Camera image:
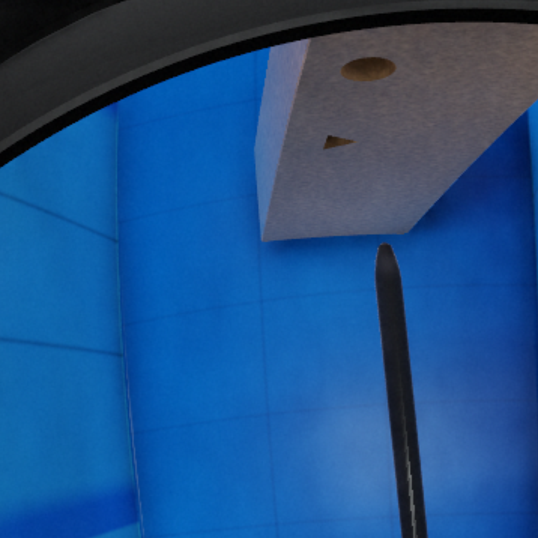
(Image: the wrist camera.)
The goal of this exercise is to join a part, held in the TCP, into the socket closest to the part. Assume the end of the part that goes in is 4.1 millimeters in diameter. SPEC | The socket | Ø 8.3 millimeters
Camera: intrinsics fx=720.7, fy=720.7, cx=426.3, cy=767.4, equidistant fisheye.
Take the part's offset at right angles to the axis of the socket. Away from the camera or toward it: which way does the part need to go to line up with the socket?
toward

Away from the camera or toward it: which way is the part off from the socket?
away

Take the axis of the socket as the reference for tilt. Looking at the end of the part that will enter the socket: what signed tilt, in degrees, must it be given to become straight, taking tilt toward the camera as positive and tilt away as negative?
3°
